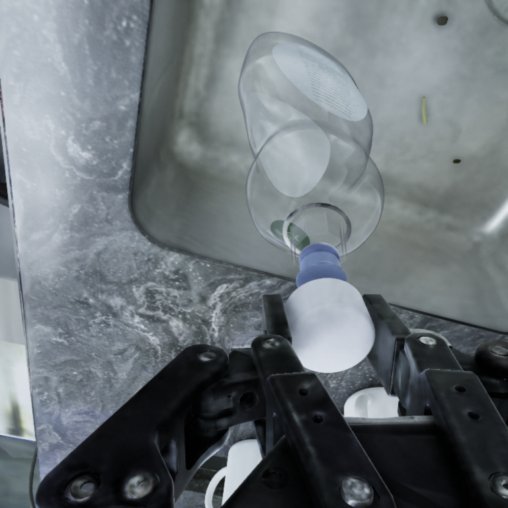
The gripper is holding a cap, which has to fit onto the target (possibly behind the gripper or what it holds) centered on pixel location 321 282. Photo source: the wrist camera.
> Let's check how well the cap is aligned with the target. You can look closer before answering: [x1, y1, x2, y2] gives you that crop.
[250, 240, 400, 390]
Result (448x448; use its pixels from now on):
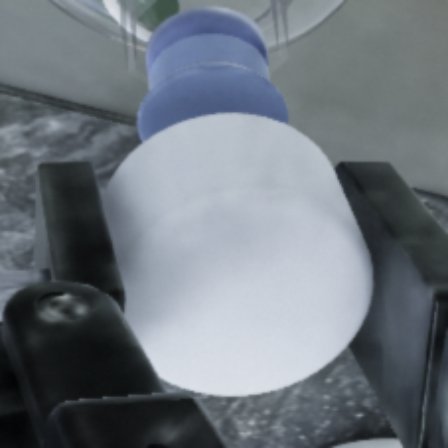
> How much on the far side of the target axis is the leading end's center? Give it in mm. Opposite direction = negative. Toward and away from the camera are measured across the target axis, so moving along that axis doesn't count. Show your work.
Leading end at [219, 216], target at [212, 125]
Gap along the axis ≈ 12.9 mm
Pushed straight on, it lands at [213, 145]
Its miss has a component of 20.4 px farther from the camera
Scale that way ≈ 5.07 px/mm
Offset = 20.4 / 5.07 = 4.0 mm
Answer: 4.0
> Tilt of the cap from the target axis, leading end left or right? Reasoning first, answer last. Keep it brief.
Leading end at [219, 216]
10 mm back along its center line: [233, 263]
If it were straight, that would be at [224, 276]
The difference has a component of 10.0 px right
At about 8.07 px/mm, that's 10.0 / 8.07 = 1.2 mm
Its tail end leans asin(1.2 / 10) = 7° that way, so its leading end points left
Answer: left
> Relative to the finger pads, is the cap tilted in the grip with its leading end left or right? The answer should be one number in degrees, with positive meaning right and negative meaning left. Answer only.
0
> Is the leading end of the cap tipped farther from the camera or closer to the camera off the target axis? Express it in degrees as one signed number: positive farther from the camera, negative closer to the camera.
13
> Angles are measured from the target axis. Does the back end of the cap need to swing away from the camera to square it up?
Yes
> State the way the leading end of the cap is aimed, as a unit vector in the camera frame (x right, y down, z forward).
[-0.03, -0.46, 0.89]
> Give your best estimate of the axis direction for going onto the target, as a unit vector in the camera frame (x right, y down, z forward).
[0.06, -0.66, 0.75]
